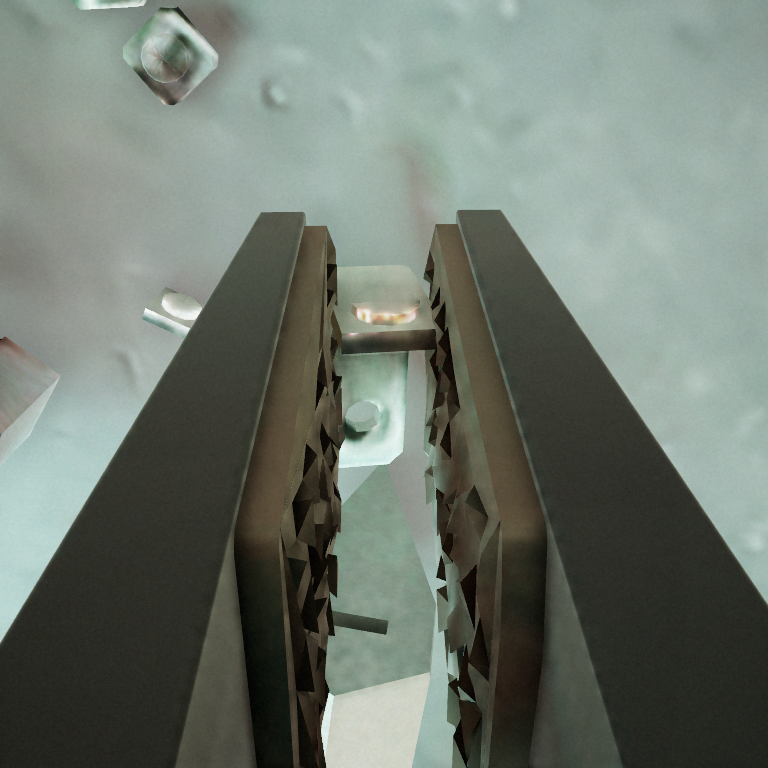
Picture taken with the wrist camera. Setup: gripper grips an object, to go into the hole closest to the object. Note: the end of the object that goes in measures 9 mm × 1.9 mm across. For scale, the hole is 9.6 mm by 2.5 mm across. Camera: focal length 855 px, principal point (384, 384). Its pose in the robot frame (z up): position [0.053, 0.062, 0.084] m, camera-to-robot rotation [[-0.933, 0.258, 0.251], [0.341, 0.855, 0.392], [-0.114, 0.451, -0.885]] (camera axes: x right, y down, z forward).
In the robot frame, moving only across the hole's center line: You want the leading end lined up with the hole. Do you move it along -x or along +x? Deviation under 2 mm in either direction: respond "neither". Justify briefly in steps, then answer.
Move right ≈ 1.4 mm, along [-0.89, 0.46, -0.06]
Move farther from the camera ≈ 3.3 mm, along [0.05, -0.03, -1.00]
x: 1.4 × -0.89 + 3.3 × 0.05 = -1.1 mm
Final answer: neither
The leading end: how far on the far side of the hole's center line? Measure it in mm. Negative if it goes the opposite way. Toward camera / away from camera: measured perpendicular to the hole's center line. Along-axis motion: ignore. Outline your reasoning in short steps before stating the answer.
Leading end at (359, 461), hole at (349, 621)
Gap along the axis ≈ 25.9 mm
Pushed straight in, it lands at (336, 638)
Its miss has a component of 19.0 px closer to the camera
Scale that way ≈ 5.81 px/mm
Offset = 19.0 / 5.81 = 3.3 mm
Final answer: -3.3
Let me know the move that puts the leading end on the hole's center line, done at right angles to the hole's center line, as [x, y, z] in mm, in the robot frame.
[-1.0, 0.5, -3.3]
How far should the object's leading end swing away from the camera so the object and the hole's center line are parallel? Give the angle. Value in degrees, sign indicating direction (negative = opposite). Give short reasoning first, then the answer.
Leading end at (359, 461)
20 mm back along its center line: (364, 289)
If it were straight, that would be at (382, 289)
The difference has a component of 1.7 px closer to the camera
At about 3.79 px/mm, that's 1.7 / 3.79 = 0.4 mm
Its tail end leans asin(0.4 / 20) = 1° that way, so its leading end points farther from the camera
Final answer: -1
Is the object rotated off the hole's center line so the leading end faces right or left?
right
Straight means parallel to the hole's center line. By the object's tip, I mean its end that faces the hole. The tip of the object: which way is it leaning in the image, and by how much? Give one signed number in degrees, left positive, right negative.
-5°
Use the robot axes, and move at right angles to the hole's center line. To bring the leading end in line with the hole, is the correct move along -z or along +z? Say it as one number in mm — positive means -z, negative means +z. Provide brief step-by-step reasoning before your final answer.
Move right ≈ 1.4 mm, along [-0.89, 0.46, -0.06]
Move farther from the camera ≈ 3.3 mm, along [0.05, -0.03, -1.00]
z: 1.4 × -0.06 + 3.3 × -1.0 = -3.4 mm
Final answer: +3.4
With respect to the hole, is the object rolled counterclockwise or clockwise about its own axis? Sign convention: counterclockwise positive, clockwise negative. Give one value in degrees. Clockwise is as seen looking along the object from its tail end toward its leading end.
+18
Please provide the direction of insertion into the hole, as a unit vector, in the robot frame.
[0.46, 0.89, 0.00]
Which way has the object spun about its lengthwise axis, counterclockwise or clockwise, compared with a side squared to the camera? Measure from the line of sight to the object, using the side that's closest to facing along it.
counterclockwise
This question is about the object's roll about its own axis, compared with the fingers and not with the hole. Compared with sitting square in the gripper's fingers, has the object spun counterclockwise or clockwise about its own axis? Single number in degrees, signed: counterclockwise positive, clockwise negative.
+10
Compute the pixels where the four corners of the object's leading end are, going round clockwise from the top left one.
(317, 459), (398, 453), (402, 462), (319, 469)
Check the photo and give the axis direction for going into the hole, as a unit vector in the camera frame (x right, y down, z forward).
[-0.12, 0.88, 0.46]
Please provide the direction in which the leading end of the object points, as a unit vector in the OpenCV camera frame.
[-0.04, 0.88, 0.48]
